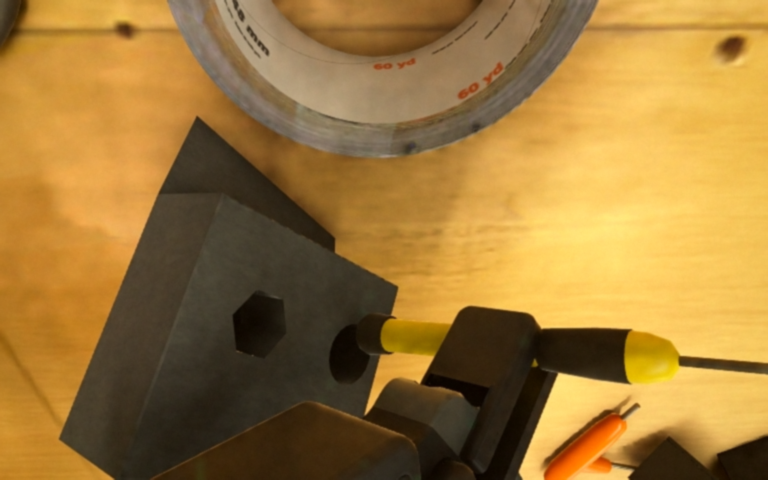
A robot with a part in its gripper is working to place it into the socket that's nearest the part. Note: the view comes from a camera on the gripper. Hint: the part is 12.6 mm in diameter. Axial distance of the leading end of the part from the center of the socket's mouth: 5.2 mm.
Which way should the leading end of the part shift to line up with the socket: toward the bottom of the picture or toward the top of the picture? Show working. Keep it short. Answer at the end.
Leading end at [367, 333], socket at [350, 354]
Gap along the axis ≈ 5.2 mm
Pushed straight in, it lands at [355, 330]
Its miss has a component of 24.1 px toward the top of the picture
Scale that way ≈ 3.3 px/mm
Offset = 24.1 / 3.3 = 7.3 mm
So: down
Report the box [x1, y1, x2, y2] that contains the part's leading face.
[354, 313, 380, 353]
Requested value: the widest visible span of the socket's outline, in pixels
62 px
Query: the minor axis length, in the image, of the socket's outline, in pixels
40 px
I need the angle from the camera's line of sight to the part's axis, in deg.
49 degrees
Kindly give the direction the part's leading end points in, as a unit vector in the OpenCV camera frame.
[-0.78, 0.04, 0.63]
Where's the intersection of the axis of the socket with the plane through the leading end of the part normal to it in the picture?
[363, 357]
